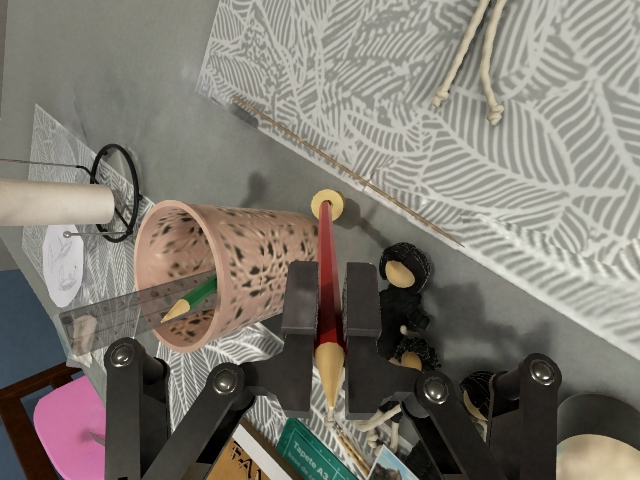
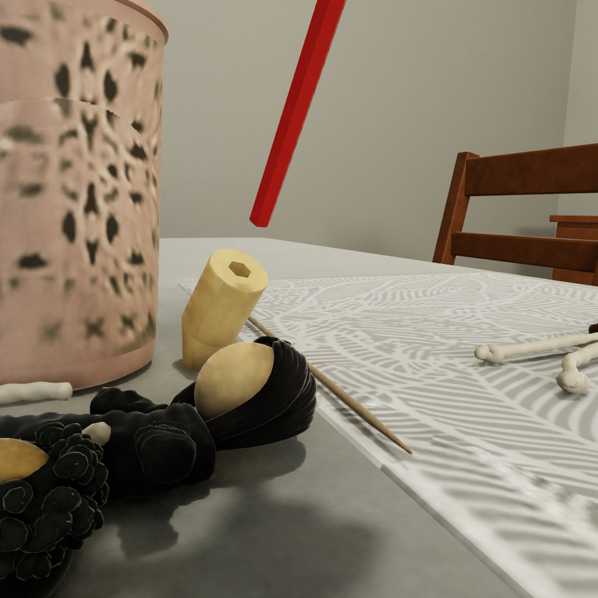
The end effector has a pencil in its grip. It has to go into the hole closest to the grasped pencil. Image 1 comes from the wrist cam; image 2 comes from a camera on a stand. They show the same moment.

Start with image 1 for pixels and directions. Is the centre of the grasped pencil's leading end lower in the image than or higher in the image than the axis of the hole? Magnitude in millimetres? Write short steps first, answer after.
Leading end at x=325, y=206, hole at x=327, y=205
Gap along the axis ≈ 19.6 mm
Pushed straight in, it lands at x=323, y=205
Its miss has a component of 0.4 px up in the image
Scale that way ≈ 1.46 px/mm
Offset = 0.4 / 1.46 = 0.3 mm
Answer: 0.3 mm higher
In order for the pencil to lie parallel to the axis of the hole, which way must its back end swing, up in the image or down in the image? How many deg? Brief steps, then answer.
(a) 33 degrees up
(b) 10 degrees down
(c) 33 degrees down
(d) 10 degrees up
Leading end at x=325, y=206
50 mm back along its center line: x=325, y=227
If it were straight, that would be at x=329, y=209
The difference has a component of 17.6 px down in the image
At about 1.99 px/mm, that's 17.6 / 1.99 = 8.8 mm
Its back end leans asin(8.8 / 50) = 10° that way, so its leading end points up in the image
Answer: d
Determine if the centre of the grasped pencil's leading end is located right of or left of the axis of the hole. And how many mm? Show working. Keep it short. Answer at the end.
Leading end at x=325, y=206, hole at x=327, y=205
Gap along the axis ≈ 19.6 mm
Pushed straight in, it lands at x=323, y=205
Its miss has a component of 3.5 px left
Scale that way ≈ 1.45 px/mm
Offset = 3.5 / 1.45 = 2.4 mm
Answer: 2.4 mm left
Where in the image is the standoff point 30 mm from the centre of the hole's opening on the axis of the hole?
x=329, y=207
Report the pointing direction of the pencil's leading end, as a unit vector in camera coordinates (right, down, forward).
[0.01, -0.30, 0.95]
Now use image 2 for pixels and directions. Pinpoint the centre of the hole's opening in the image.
x=239, y=269
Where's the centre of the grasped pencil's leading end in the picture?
x=259, y=221
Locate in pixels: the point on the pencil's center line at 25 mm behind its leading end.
x=280, y=157
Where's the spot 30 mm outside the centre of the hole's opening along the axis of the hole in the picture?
x=276, y=201
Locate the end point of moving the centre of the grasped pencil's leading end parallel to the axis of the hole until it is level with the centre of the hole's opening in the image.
x=236, y=264
